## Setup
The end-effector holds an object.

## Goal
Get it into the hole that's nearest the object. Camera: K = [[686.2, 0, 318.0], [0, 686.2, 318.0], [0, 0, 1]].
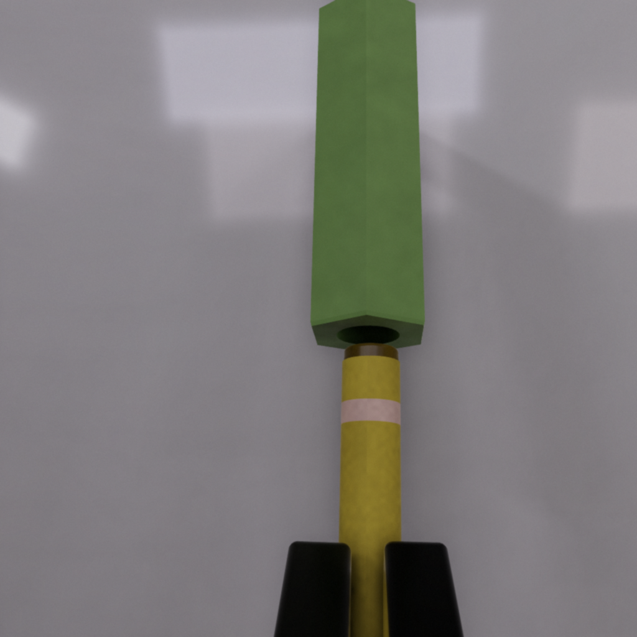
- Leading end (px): (371, 349)
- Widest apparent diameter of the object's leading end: 54 px
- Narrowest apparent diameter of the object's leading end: 14 px
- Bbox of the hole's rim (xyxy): [336, 325, 399, 344]
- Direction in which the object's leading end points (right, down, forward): [0.03, -0.95, 0.31]
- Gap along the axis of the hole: 3 mm
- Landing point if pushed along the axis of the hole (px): (371, 330)
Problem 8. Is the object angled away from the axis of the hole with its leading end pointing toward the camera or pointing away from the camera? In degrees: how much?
Toward, 1°
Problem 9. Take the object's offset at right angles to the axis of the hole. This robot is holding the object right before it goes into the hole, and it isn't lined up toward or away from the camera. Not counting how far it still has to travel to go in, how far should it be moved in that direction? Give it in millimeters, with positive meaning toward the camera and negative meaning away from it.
-2 mm
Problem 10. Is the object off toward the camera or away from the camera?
toward the camera
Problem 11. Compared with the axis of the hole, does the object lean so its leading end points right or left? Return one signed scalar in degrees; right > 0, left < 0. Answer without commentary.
1
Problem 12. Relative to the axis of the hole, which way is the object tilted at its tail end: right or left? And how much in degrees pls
Left, 1°
